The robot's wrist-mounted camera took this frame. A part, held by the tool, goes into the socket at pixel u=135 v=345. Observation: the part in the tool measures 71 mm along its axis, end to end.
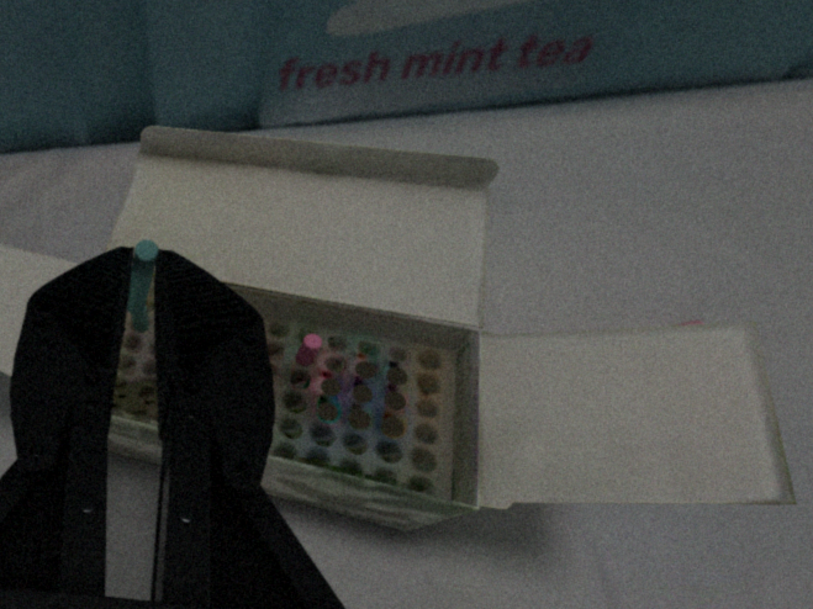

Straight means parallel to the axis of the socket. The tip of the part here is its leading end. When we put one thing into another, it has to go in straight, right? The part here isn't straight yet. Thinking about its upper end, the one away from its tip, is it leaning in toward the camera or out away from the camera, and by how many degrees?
In toward the camera, 16 degrees.

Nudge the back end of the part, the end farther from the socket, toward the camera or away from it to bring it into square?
Away from it

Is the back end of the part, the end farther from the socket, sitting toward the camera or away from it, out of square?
Toward the camera

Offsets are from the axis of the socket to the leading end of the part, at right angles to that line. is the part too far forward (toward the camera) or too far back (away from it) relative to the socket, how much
too far back, 7 mm

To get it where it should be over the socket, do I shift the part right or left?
left

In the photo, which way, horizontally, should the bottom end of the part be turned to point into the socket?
Right
